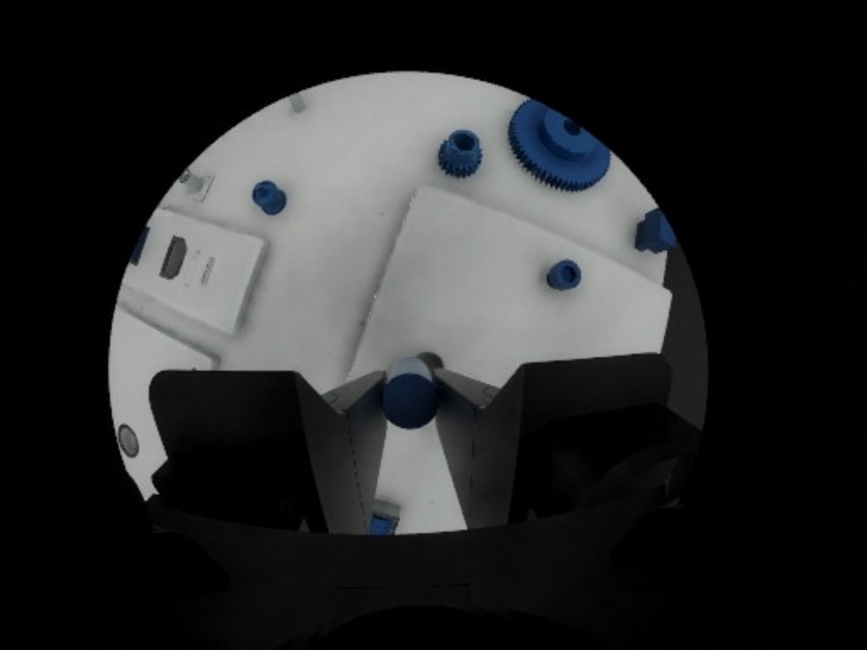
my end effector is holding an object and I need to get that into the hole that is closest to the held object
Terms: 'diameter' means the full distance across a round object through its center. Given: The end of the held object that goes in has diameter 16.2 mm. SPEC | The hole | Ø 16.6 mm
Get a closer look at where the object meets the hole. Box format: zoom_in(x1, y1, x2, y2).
zoom_in(340, 270, 510, 440)
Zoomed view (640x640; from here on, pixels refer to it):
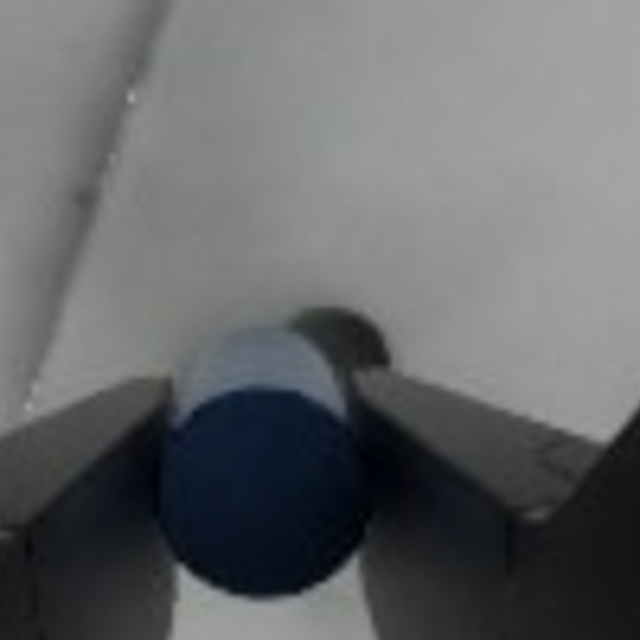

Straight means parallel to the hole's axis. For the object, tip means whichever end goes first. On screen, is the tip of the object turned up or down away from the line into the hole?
up

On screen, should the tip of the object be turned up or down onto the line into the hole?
down

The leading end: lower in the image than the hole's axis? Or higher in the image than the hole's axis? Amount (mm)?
1.4 mm lower

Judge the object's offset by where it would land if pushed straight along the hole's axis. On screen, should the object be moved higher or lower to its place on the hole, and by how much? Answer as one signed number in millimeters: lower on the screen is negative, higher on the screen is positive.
+1.4 mm
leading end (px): [263, 397]
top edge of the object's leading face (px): [263, 325]
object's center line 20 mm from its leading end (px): [262, 425]
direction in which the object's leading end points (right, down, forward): [-0.07, 0.01, 1.00]
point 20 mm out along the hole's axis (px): [338, 401]

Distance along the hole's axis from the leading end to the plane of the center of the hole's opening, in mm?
Unclear from nearly end-on: probably 0 to 11 mm. A side view would settle it.
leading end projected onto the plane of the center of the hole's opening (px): [264, 393]
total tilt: 2 degrees
